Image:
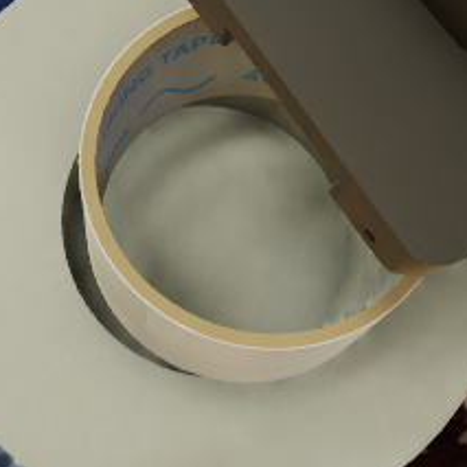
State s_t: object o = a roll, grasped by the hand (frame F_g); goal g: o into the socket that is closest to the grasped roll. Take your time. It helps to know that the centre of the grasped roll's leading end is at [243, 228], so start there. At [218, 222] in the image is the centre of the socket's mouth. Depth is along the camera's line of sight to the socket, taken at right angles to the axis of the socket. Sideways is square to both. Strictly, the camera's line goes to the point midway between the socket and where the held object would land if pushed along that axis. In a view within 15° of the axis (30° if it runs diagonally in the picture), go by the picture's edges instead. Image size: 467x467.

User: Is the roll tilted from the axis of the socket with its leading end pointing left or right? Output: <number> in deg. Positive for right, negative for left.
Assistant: 4
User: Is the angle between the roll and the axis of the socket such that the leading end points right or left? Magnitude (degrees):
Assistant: Right, 4°
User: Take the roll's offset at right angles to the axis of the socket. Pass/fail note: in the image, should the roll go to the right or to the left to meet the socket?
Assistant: To the left
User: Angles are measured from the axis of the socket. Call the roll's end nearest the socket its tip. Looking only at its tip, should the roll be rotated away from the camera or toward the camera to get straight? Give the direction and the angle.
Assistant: Away from the camera, 4°
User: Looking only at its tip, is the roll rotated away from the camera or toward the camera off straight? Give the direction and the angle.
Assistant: Toward the camera, 4°
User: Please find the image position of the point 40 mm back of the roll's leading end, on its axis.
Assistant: [265, 172]
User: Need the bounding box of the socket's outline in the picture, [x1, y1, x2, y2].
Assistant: [61, 72, 370, 377]
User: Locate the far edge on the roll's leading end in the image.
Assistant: [318, 105]
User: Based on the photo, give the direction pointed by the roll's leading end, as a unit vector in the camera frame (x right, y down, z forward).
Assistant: [-0.08, 0.21, 0.97]
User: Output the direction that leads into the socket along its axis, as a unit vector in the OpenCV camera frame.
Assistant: [-0.10, 0.12, 0.99]
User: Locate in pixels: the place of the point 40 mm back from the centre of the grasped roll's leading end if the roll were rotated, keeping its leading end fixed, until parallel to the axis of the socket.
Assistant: [270, 188]
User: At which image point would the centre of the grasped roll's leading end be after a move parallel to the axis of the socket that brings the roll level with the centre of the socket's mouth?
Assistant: [240, 233]
